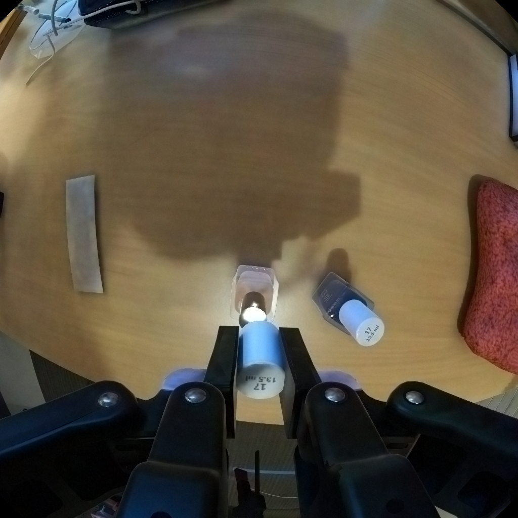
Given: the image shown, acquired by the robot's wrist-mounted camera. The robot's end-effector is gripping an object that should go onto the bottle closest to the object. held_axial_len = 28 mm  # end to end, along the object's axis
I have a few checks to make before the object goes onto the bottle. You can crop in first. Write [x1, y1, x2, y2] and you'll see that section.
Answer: [190, 290, 330, 430]
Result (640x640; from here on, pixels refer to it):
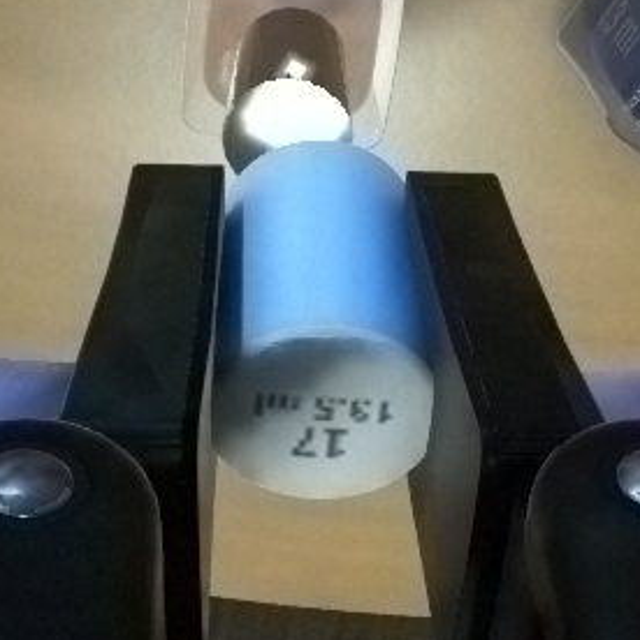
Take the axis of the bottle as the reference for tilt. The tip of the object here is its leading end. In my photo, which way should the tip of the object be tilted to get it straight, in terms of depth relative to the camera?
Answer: Away from the camera
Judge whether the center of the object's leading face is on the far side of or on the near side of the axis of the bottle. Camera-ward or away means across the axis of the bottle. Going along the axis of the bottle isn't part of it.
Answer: Far side
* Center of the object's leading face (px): [318, 222]
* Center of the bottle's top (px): [287, 139]
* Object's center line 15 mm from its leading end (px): [320, 318]
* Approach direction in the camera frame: [-0.01, -0.15, 0.99]
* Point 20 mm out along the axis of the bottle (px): [283, 233]
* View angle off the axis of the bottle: 23°
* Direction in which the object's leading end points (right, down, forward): [-0.01, -0.21, 0.98]
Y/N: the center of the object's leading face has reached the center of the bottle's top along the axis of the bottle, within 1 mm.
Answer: No
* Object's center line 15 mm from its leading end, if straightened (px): [320, 310]
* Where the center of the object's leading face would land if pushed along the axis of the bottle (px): [317, 160]
